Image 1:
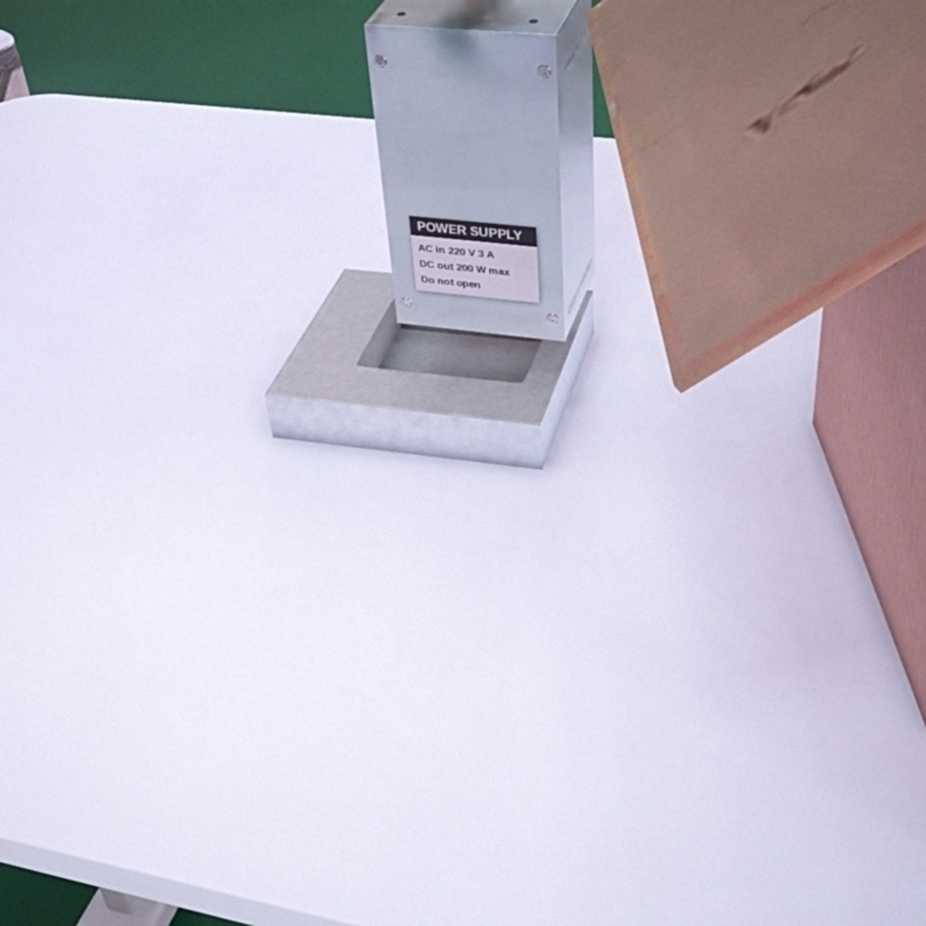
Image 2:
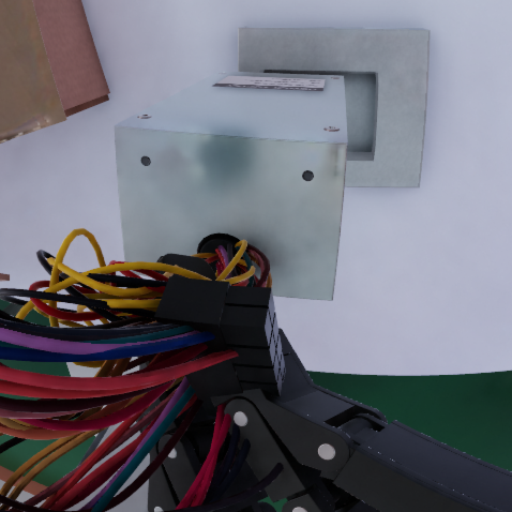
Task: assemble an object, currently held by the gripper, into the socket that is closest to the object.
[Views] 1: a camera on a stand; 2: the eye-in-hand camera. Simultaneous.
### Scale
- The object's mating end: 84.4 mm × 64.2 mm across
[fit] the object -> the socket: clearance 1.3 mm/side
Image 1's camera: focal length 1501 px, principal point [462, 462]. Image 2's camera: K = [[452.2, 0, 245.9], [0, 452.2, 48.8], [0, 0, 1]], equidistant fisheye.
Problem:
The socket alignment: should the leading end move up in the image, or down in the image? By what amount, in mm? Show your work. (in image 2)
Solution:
Leading end at [279, 120], socket at [317, 116]
Gap along the axis ≈ 28.9 mm
Pushed straight in, it lands at [284, 110]
Its miss has a component of 4.3 px up in the image
Scale that way ≈ 1.33 px/mm
Offset = 4.3 / 1.33 = 3.2 mm
=> Down, 3.2 mm

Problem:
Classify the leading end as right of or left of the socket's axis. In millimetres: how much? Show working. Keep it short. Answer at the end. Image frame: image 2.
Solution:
Leading end at [279, 120], socket at [317, 116]
Gap along the axis ≈ 28.9 mm
Pushed straight in, it lands at [284, 110]
Its miss has a component of 33.4 px left
Scale that way ≈ 1.37 px/mm
Offset = 33.4 / 1.37 = 24.4 mm
=> Left, 24.4 mm

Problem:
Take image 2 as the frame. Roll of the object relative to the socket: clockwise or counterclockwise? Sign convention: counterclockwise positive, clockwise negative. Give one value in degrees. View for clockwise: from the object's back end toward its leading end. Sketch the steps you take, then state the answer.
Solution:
Across its leading end, its midline runs from [219, 116] to [341, 123]
Matched to the socket, that would run from [219, 117] to [341, 122]
So it's rolled about 1° clockwise
=> -1
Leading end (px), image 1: [497, 296]
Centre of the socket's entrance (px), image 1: [456, 337]
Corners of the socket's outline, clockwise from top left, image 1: [395, 294], [555, 309], [523, 383], [354, 365]
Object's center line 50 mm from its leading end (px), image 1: [492, 206]
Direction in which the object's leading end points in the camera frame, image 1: [0.07, 0.78, 0.62]
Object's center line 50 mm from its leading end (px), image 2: [267, 141]
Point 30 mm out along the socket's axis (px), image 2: [315, 126]
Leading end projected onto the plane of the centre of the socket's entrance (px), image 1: [501, 345]

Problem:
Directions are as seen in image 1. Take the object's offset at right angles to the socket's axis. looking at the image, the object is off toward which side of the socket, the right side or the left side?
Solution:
the right side
